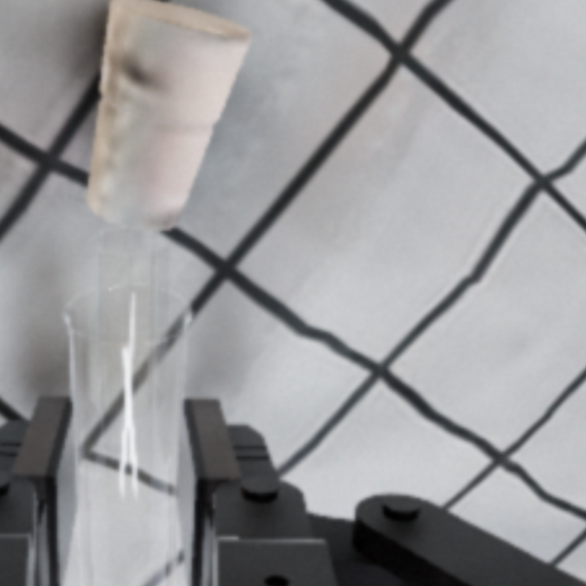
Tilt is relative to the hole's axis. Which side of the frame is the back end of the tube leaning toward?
Right
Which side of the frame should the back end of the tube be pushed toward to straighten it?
Left
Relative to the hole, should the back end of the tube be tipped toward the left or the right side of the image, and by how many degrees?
Toward the left side, 12.6 degrees
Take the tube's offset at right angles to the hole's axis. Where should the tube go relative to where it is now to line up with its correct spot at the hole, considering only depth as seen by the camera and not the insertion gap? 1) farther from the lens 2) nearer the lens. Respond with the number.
1
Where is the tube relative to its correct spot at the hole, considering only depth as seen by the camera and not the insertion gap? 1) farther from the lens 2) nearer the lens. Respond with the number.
2
